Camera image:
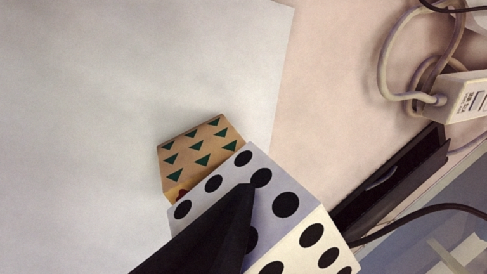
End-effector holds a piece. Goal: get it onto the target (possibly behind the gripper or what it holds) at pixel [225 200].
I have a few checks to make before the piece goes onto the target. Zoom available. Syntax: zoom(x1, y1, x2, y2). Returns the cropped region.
zoom(80, 44, 310, 274)
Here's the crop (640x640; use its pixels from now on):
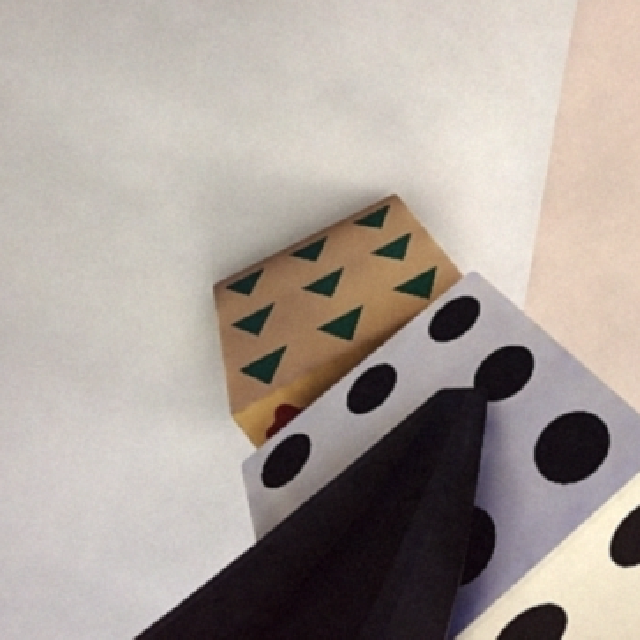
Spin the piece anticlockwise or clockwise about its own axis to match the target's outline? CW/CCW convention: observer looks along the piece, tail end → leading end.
clockwise
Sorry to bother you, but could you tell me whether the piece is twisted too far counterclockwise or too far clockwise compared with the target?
Counterclockwise
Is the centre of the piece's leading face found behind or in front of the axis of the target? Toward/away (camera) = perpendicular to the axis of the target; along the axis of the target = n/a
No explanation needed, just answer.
in front
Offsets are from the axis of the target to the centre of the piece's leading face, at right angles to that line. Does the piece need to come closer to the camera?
No.
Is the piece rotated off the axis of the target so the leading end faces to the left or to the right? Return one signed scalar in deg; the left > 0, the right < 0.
3.5
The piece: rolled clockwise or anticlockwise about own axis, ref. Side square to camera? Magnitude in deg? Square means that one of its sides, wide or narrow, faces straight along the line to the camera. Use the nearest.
anticlockwise, 8.7°
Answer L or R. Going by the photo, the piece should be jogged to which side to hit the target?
L
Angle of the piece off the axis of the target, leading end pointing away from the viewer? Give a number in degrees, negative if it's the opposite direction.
4.1
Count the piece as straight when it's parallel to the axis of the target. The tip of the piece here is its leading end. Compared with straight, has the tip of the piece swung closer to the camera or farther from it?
farther
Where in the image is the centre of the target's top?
[403, 434]
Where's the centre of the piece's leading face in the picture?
[435, 442]
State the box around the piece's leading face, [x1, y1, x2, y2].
[236, 265, 589, 590]
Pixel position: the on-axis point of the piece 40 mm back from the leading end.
[528, 589]
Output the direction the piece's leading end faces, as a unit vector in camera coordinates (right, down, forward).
[-0.40, -0.36, 0.84]
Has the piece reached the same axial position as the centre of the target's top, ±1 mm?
no
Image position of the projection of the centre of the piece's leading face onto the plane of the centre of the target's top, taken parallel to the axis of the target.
[414, 402]
